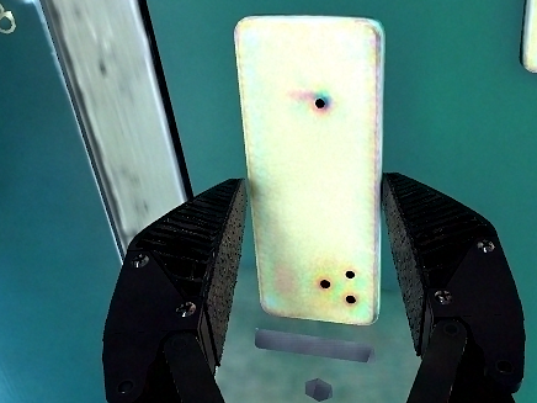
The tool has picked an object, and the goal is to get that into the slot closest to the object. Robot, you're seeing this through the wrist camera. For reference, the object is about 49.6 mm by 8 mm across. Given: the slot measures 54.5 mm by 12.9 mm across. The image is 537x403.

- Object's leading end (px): [320, 316]
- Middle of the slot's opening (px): [316, 346]
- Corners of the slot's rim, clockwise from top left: [255, 328], [373, 344], [376, 364], [254, 347]
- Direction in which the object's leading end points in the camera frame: [0.02, 0.90, 0.44]
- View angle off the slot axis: 51 deg
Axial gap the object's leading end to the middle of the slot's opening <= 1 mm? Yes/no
No
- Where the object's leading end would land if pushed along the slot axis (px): [309, 356]
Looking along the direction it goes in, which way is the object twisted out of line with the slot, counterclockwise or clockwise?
It's twisted 15° clockwise out of line.
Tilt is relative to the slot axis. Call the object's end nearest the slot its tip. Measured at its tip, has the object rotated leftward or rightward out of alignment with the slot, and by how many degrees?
Rightward, 14°
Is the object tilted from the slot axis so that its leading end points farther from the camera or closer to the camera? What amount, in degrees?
5 deg farther
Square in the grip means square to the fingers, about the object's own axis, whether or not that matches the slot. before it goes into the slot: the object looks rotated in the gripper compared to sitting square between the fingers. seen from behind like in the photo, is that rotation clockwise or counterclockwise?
clockwise
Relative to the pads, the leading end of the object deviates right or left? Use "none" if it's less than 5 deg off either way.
none
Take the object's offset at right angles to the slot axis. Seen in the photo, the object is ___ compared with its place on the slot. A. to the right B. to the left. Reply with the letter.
B
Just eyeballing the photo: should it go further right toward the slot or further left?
It should go further right.
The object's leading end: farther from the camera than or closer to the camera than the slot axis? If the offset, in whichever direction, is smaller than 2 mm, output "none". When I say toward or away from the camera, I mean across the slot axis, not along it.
Closer
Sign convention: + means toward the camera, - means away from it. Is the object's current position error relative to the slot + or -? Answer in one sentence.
The error is +.
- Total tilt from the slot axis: 15 deg
